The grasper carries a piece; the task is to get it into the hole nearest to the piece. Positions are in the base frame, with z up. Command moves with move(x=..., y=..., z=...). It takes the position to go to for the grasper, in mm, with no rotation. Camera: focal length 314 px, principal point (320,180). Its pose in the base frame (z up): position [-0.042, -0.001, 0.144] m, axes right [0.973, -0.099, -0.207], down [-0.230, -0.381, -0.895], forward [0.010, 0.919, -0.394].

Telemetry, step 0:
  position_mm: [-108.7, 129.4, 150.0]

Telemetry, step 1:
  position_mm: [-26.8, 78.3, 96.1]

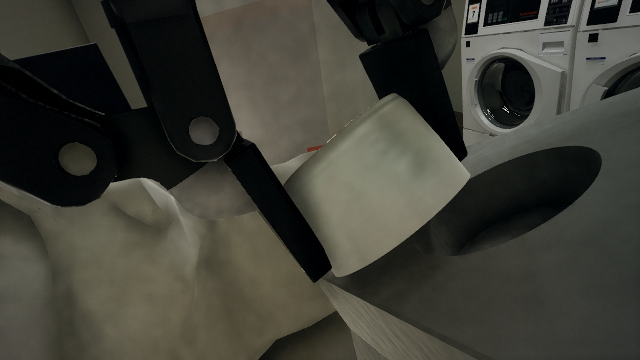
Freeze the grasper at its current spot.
move(x=-26.8, y=78.3, z=96.1)
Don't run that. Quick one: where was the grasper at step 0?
[-108.7, 129.4, 150.0]
